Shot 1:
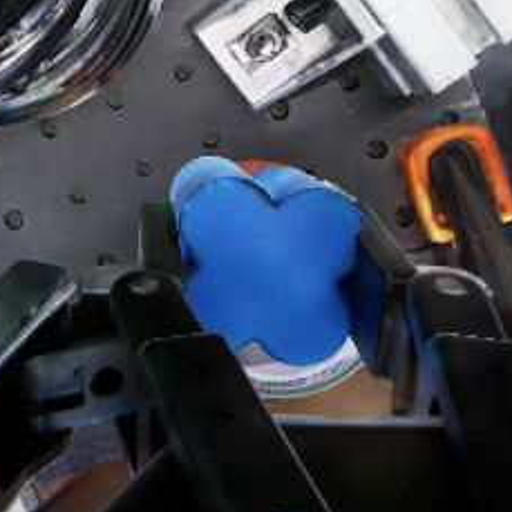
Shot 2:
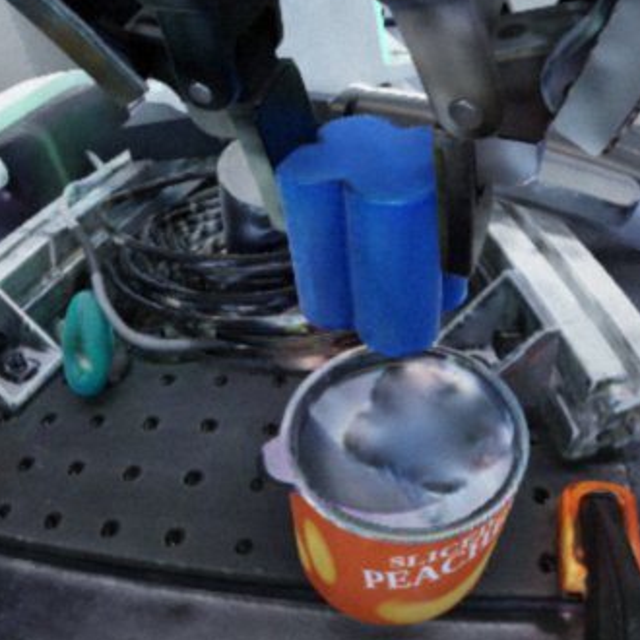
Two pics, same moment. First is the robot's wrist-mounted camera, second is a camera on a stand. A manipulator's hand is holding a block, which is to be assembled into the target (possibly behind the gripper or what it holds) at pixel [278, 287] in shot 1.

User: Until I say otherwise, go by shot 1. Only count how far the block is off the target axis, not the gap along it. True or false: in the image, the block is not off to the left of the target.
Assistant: False

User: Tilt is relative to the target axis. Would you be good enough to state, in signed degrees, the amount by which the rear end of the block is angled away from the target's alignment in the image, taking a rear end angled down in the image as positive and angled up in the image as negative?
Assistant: +2°

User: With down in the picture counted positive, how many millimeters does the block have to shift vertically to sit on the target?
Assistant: 19.1 mm
